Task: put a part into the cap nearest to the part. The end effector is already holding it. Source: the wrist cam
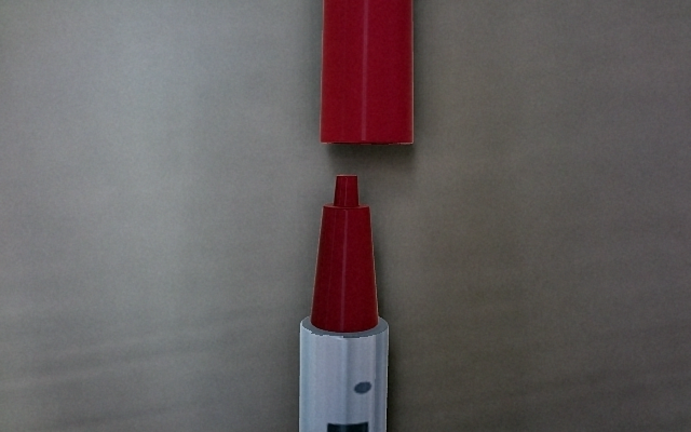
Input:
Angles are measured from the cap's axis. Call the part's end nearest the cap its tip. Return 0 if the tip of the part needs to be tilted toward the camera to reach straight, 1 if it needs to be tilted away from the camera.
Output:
1
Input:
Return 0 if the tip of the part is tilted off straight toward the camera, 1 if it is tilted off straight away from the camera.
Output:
0
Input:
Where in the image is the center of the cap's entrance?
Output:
[366, 143]
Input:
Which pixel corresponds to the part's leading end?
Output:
[346, 175]
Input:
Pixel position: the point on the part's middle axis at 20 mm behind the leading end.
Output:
[344, 291]
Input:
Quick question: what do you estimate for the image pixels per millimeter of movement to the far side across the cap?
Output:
0.1
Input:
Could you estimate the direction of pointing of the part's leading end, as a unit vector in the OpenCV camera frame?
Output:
[0.02, -0.99, -0.15]
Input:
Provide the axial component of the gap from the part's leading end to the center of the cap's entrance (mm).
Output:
5.5
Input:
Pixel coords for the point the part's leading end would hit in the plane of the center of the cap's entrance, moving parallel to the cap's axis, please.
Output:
[347, 142]
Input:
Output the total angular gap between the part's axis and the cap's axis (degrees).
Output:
3
